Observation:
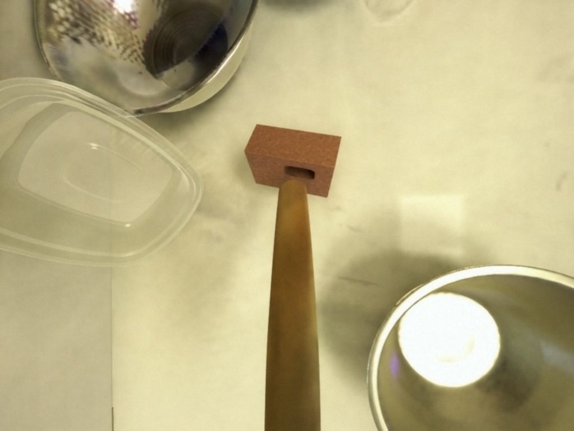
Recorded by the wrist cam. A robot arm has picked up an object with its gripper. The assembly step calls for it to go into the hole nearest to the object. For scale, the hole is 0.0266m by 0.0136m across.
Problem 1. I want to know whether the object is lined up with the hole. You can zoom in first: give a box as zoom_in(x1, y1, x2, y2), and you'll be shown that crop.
zoom_in(220, 130, 390, 300)
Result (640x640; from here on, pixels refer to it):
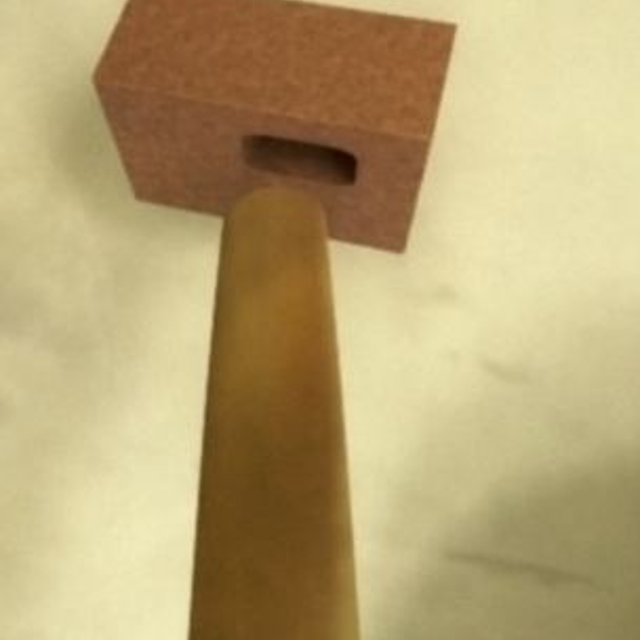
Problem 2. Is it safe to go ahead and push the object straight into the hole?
No. Tilt the object's tail end 12° left and 14° away from the camera, pivoting on its leading end. Roll it 2° clockwise, as seen from its tail end. Shift the object 2 mm right and 5 mm away from the camera. Then guide it straight in.
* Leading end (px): (274, 202)
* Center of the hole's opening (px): (298, 160)
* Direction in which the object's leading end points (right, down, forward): [0.02, -0.81, 0.59]
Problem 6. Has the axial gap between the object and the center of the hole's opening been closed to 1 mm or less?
No
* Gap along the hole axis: 16 mm
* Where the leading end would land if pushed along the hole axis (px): (292, 143)
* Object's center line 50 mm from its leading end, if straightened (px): (205, 425)
